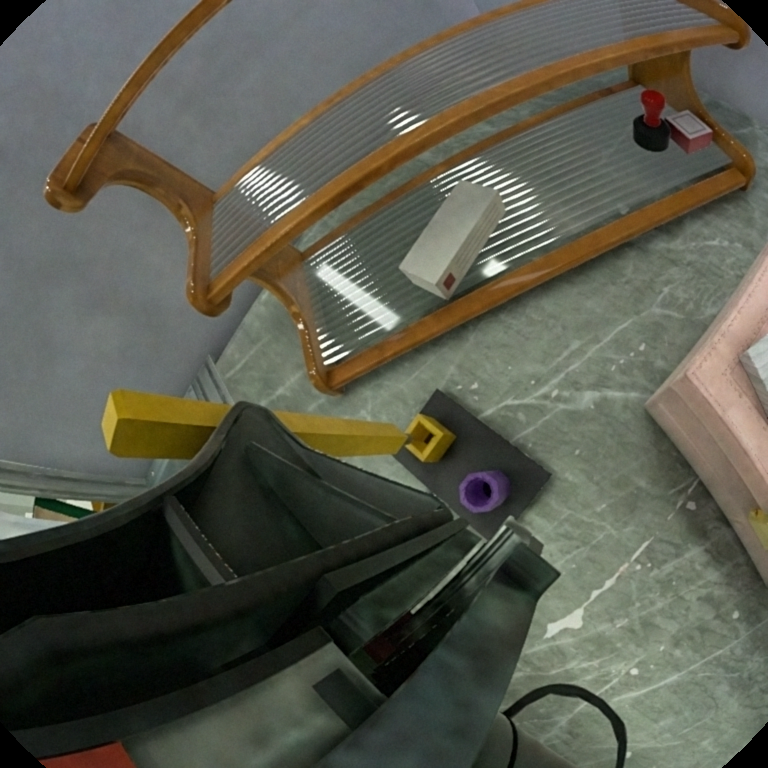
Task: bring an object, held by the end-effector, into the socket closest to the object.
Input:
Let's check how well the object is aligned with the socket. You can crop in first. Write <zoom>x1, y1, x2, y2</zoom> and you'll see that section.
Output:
<zoom>360, 390, 460, 490</zoom>
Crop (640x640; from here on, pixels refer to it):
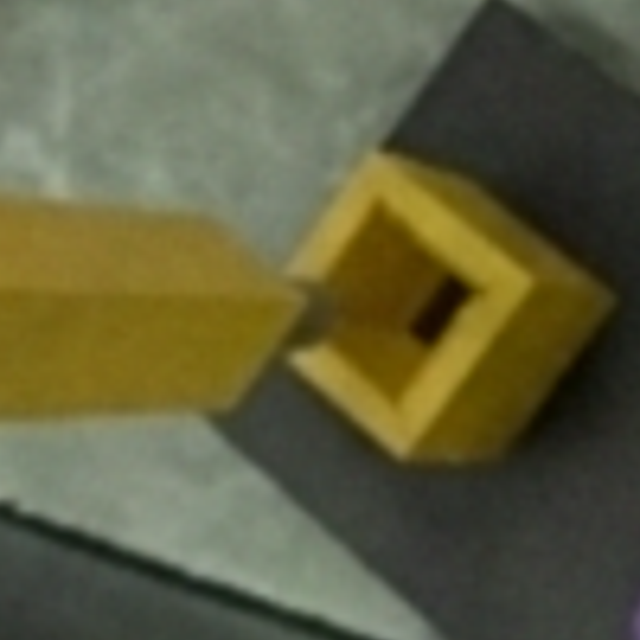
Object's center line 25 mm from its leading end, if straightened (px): (205, 295)
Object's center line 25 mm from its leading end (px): (205, 312)
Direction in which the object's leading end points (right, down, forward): [0.49, 0.14, 0.86]
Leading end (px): (314, 313)
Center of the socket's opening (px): (387, 303)
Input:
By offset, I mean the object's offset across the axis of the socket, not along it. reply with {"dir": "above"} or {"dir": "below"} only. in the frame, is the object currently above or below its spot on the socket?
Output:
{"dir": "below"}
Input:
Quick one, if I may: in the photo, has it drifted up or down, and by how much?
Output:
Down, 2.6 mm
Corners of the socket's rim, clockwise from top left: (378, 202), (483, 288), (397, 405), (295, 317)
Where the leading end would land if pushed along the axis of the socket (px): (394, 326)
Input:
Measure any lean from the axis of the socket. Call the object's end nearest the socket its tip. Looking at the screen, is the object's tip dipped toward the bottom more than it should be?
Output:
No
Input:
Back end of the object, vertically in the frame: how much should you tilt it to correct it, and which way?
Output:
4°, up
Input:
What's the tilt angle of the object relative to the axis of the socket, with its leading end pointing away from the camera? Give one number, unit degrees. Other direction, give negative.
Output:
1
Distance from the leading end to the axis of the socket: 2.9 mm
